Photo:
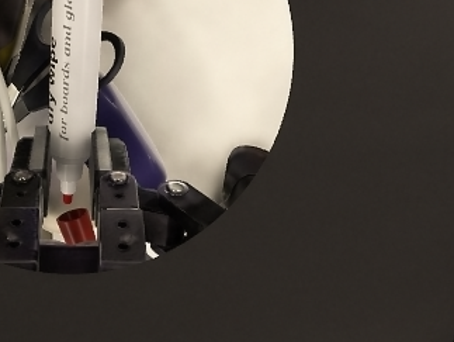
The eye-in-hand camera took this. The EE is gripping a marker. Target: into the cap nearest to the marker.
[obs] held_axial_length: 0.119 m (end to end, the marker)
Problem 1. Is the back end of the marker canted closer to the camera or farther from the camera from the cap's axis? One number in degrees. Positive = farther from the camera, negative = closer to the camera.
-18

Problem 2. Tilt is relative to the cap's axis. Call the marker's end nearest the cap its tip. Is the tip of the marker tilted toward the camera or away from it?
away

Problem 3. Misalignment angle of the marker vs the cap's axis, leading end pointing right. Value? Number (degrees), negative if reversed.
-18

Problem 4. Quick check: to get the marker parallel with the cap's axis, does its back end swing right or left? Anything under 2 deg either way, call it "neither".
left

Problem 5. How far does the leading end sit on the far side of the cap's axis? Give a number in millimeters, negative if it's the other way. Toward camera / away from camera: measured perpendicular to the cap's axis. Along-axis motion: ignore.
-1.9
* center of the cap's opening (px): (72, 214)
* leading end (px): (67, 203)
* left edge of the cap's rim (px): (58, 219)
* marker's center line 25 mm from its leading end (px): (70, 152)
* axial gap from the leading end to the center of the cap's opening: 6.5 mm
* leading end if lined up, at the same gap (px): (67, 201)
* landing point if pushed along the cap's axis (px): (71, 216)
